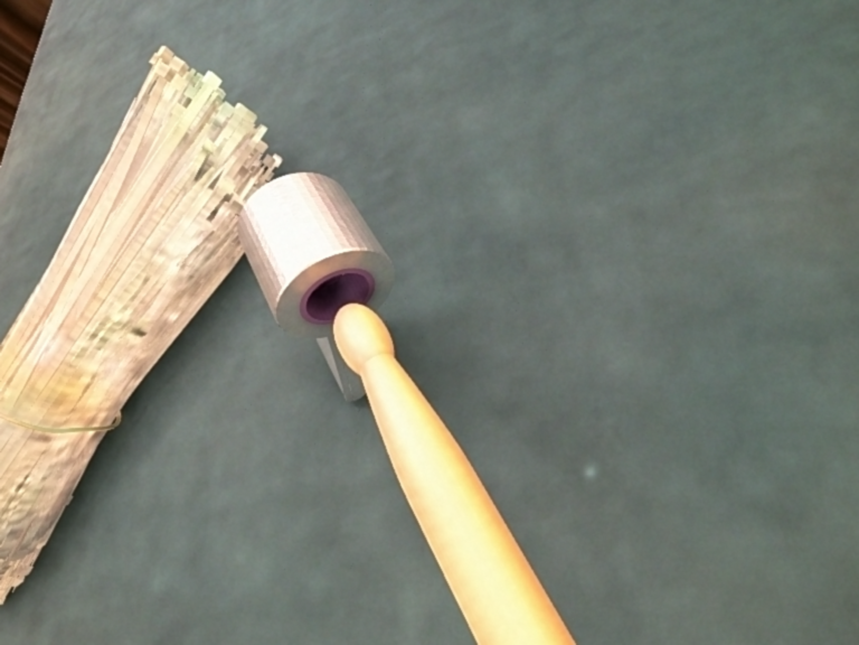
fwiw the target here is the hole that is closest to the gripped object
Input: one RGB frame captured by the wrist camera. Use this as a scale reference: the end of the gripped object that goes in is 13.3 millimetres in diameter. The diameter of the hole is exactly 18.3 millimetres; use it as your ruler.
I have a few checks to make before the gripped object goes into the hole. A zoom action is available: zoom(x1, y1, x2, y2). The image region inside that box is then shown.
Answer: zoom(270, 210, 500, 440)
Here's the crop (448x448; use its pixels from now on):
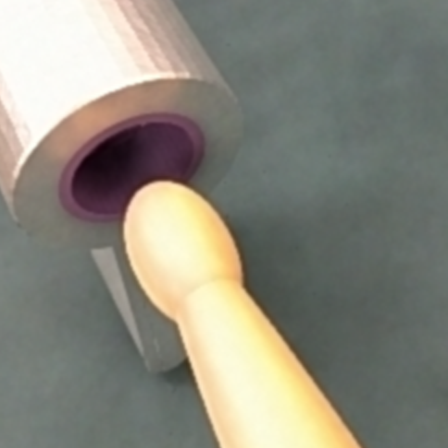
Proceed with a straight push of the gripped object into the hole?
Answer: Not yet. Swing the gripped object's tail end 2 degrees away from the camera, pivoting on its leading end. Then push it straight in.
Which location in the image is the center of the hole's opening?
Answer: [134, 170]
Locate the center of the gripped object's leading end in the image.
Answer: [149, 192]
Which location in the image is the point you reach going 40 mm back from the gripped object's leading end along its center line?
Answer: [281, 438]
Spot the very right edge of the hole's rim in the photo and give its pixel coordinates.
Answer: [192, 139]
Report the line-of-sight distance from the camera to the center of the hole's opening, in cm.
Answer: 13.0 cm
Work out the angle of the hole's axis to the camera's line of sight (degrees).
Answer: 54 degrees
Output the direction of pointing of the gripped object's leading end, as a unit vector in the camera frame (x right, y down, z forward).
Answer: [-0.47, -0.73, 0.50]
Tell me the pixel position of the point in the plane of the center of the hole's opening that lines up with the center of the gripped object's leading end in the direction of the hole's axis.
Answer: [137, 169]
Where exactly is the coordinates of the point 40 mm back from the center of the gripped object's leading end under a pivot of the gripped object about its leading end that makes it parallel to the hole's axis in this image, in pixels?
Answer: [287, 440]
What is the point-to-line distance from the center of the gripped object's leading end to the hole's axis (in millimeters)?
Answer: 0.5 mm
